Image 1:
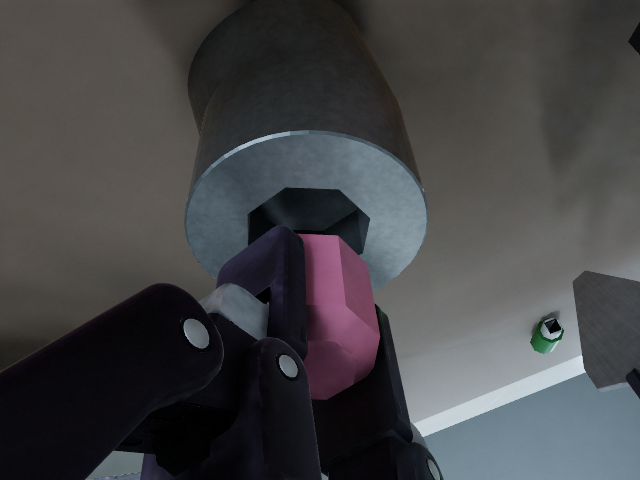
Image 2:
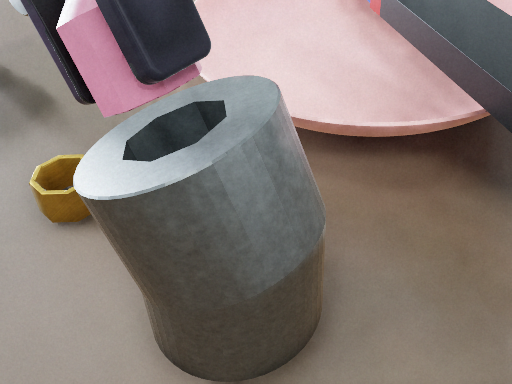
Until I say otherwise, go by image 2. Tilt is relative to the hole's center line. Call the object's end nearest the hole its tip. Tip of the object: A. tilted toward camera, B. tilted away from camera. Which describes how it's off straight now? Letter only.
A

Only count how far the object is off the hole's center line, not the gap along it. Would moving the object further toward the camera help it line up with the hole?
No
